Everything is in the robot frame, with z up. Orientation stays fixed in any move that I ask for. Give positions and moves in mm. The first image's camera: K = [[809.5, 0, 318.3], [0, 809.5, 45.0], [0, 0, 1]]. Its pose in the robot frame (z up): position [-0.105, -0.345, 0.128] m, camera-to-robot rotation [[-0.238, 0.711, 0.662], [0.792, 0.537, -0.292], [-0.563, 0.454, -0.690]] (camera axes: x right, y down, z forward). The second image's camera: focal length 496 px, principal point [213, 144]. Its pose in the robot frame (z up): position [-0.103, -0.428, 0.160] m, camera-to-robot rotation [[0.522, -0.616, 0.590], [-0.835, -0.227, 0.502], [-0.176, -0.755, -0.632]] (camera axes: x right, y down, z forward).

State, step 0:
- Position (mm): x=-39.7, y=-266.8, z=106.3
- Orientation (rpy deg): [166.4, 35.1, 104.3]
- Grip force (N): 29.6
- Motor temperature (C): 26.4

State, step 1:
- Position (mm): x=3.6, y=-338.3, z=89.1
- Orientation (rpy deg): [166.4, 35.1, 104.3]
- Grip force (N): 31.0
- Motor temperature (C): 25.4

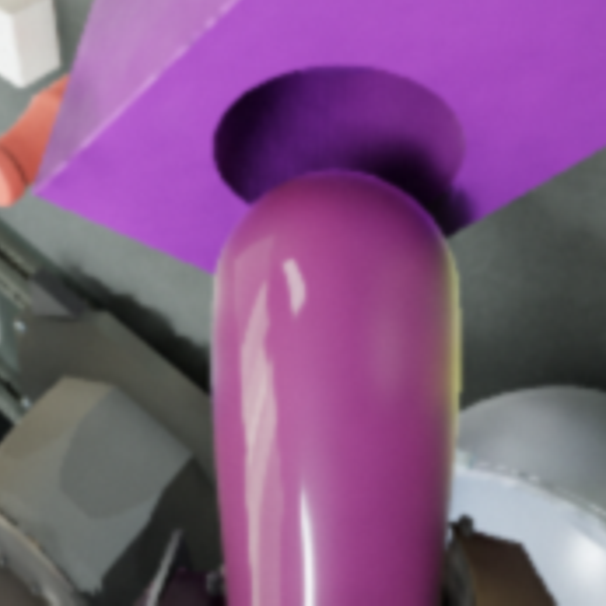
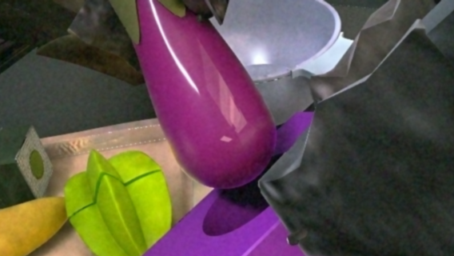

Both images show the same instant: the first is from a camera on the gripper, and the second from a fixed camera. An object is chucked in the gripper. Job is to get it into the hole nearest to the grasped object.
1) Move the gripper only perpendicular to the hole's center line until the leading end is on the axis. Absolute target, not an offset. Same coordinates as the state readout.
x=1.7, y=-338.4, z=89.2

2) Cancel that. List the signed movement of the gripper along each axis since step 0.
x=43.3, y=-71.5, z=-17.2
